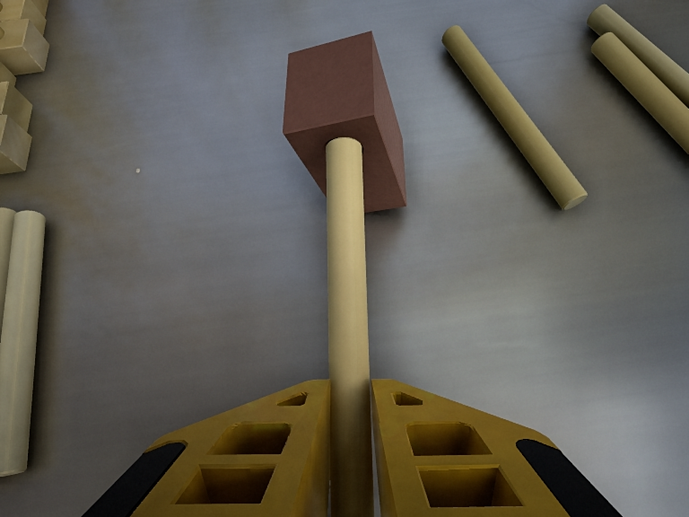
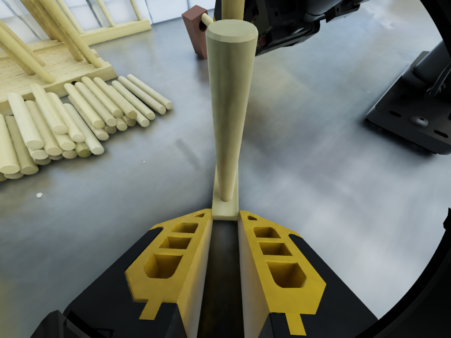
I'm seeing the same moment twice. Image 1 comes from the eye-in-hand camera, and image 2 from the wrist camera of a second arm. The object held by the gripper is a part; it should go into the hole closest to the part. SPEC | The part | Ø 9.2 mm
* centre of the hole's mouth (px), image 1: (342, 150)
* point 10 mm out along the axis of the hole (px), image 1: (342, 180)
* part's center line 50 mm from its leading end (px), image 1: (348, 344)
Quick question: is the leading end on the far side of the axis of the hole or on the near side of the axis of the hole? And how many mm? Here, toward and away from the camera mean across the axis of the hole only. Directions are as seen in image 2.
near side, 3.3 mm
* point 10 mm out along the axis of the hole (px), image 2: (206, 28)
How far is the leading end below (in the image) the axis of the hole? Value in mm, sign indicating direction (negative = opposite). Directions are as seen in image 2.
-8.1
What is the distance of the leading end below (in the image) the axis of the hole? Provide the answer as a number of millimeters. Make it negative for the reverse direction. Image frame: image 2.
-8.1
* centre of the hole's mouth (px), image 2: (202, 26)
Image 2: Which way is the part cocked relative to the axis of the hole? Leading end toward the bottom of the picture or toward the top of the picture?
up
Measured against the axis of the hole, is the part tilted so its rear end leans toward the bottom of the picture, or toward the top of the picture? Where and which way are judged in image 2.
down
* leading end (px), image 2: (204, 17)
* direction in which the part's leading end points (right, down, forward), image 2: [-0.58, -0.77, 0.26]
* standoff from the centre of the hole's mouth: 5.1 mm
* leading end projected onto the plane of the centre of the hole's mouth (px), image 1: (343, 129)
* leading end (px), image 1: (343, 145)
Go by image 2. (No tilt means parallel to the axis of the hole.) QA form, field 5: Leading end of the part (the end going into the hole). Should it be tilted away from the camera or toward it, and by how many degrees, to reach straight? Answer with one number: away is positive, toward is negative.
5°
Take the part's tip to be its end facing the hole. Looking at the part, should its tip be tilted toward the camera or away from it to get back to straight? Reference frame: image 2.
away
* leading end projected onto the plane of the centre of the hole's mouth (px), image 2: (202, 16)
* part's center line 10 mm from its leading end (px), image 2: (208, 21)
